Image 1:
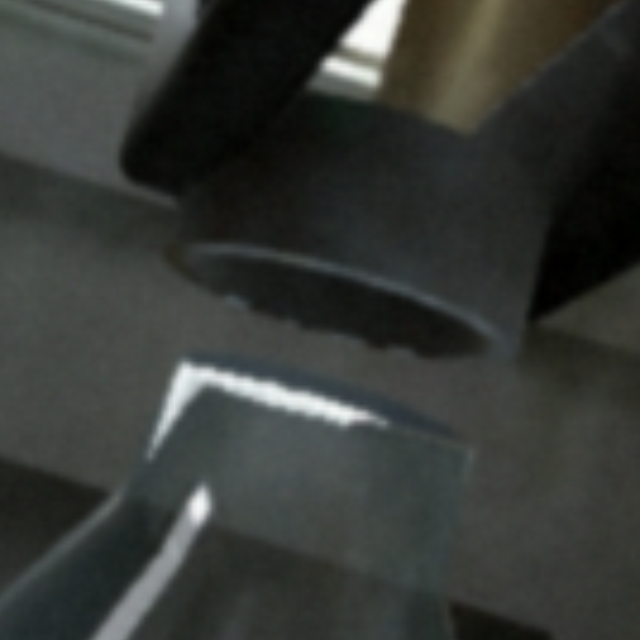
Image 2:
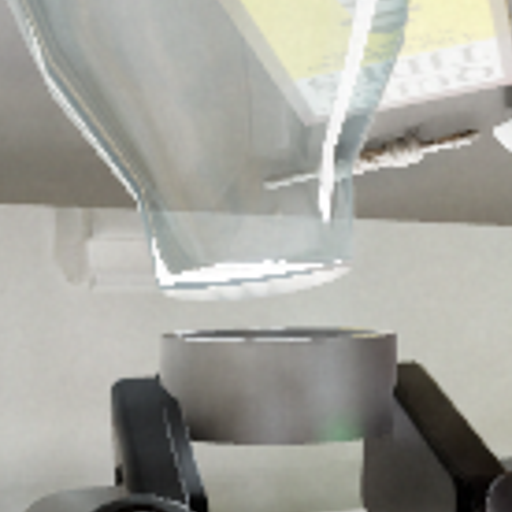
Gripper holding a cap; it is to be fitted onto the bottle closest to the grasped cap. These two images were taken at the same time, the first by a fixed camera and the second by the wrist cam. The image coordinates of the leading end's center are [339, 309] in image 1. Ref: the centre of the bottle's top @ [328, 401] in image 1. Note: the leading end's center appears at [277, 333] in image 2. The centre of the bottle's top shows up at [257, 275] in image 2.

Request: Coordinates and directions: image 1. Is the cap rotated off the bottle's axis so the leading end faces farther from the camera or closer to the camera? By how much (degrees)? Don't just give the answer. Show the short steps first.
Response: If it were straight, the cap would be seen about 85° from end-on
It's seen about 101° from end-on
Its rear end leans 101 - 85 = 16° farther from the camera, so its leading end points closer to the camera
Answer: 16° closer
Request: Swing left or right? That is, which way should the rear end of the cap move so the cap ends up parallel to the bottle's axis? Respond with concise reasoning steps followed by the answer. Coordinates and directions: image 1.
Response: Leading end at [339, 309]
10 mm back along its center line: [371, 196]
If it were straight, that would be at [377, 192]
The difference has a component of 4.2 px left
At about 12.11 px/mm, that's 4.2 / 12.11 = 0.3 mm
Its rear end leans asin(0.3 / 10) = 2° that way, so its leading end points right
Answer: Right
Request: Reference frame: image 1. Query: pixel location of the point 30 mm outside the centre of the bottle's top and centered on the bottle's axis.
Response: [440, 52]
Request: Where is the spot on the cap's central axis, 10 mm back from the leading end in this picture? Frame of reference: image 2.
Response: [278, 413]
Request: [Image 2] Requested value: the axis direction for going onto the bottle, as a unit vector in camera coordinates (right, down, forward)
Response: [-0.09, -0.96, 0.27]
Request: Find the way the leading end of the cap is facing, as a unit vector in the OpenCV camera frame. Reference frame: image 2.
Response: [-0.02, -1.00, 0.02]
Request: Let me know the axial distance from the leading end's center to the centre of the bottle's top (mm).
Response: 7.6
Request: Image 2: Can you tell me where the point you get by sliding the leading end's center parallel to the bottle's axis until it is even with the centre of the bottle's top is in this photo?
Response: [269, 274]
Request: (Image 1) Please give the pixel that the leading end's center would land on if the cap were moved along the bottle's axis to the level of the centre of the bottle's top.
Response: [311, 397]
